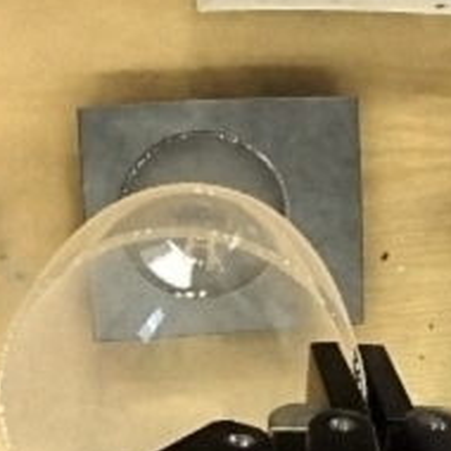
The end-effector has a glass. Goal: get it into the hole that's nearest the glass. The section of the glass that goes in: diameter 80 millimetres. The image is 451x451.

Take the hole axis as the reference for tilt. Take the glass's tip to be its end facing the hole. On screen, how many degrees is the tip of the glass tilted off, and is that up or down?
7°, up

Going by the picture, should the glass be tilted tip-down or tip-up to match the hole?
tip-down

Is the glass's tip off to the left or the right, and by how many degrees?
The right, 7°

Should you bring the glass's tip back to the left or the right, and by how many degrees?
The left, 7°

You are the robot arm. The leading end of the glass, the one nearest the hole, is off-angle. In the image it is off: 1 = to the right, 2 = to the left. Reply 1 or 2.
1
